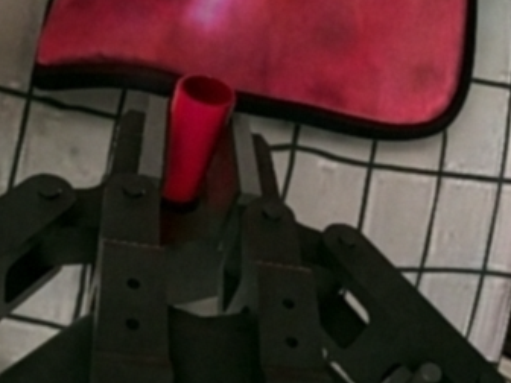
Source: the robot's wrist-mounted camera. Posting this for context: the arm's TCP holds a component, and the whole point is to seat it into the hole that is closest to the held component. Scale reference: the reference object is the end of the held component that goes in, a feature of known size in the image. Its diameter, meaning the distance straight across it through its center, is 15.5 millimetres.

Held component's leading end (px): [176, 188]
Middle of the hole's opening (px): [174, 196]
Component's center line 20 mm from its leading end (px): [192, 138]
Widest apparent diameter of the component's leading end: 46 px
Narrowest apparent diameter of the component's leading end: 30 px
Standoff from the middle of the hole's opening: 3 mm
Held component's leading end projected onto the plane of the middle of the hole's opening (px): [173, 195]
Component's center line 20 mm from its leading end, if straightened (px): [194, 133]

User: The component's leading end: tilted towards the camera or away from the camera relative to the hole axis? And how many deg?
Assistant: 7 deg away

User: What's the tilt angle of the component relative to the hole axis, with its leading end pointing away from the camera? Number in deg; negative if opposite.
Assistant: 7

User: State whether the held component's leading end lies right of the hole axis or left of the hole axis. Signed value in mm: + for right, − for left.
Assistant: 0

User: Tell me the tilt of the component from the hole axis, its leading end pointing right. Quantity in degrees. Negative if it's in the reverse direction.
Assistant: 1
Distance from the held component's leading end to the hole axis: 0 mm
